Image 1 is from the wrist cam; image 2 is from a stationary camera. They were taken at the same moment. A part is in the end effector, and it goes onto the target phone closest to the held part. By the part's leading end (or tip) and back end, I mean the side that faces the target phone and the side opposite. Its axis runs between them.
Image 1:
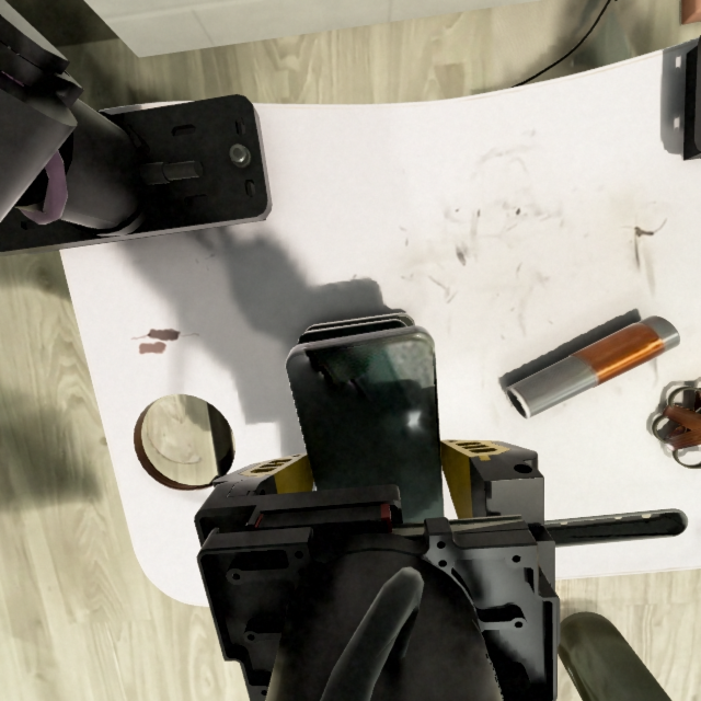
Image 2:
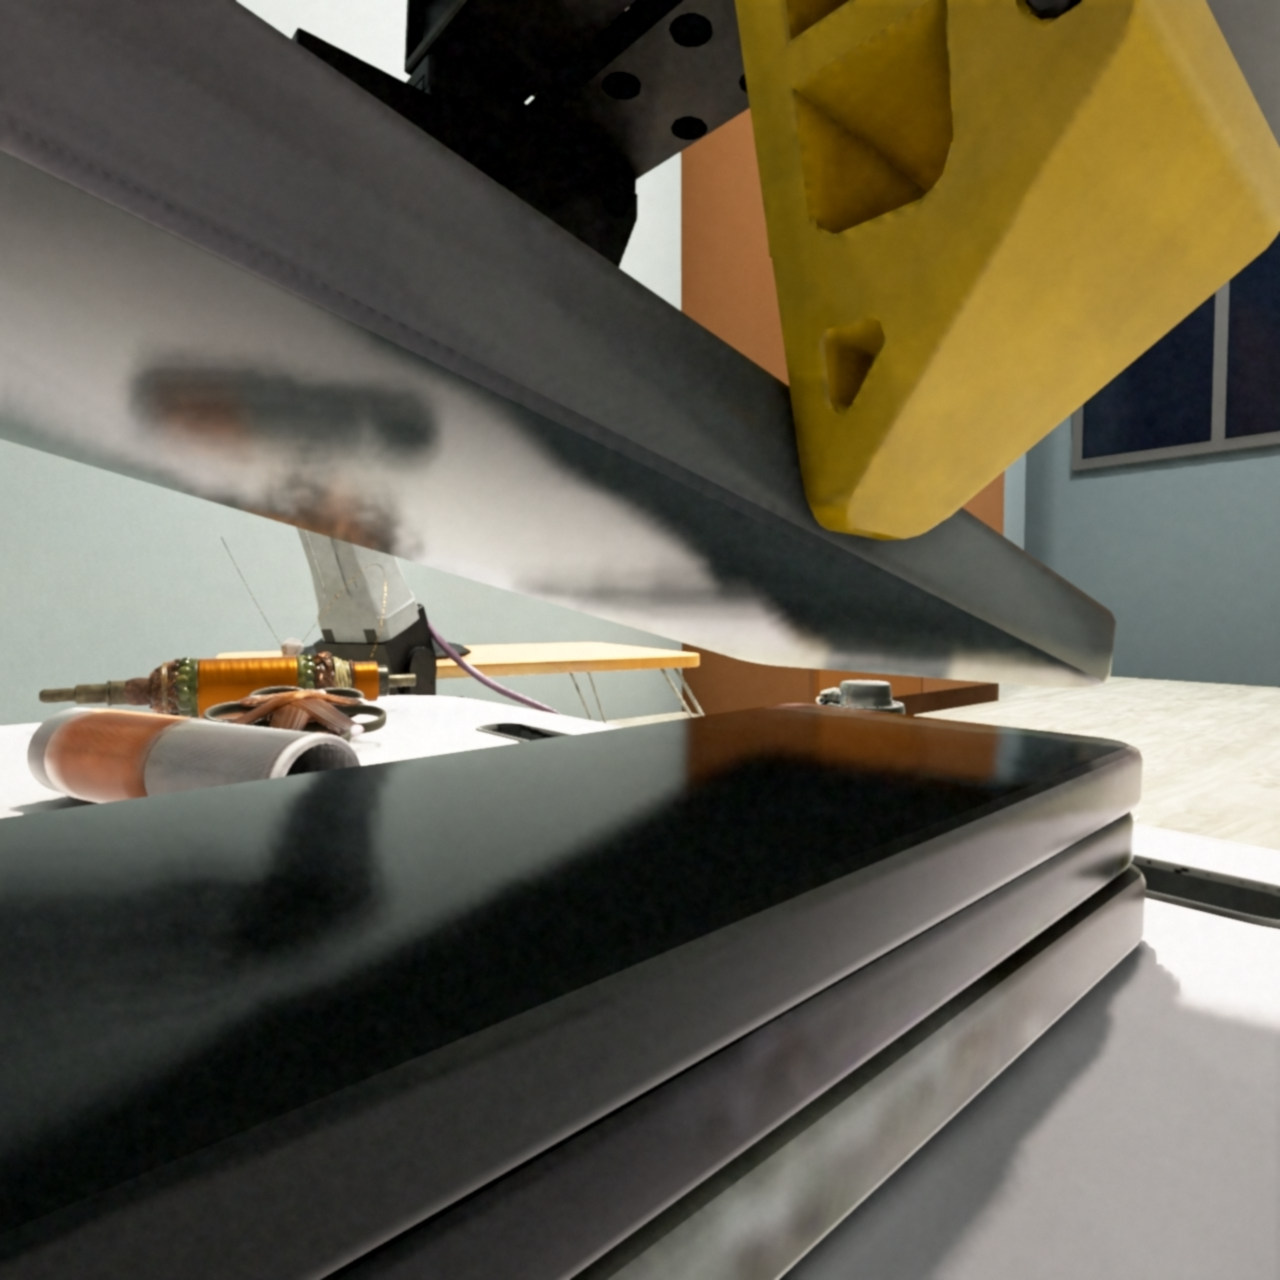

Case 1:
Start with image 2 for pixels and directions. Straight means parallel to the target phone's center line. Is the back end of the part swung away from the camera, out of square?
Yes

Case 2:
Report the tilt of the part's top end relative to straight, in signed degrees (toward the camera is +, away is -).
-9°

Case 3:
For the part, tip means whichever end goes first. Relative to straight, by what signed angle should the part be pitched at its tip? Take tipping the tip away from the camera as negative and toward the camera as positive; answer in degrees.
-9°

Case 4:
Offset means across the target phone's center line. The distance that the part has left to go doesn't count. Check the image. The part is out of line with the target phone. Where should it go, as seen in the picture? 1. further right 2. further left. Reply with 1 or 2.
1

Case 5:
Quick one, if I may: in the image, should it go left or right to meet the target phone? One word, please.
right

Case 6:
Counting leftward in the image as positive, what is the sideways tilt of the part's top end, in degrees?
-11°

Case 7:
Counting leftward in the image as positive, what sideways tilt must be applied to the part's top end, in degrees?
11°

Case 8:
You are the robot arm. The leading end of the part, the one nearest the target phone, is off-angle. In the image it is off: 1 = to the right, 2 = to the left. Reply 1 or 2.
2
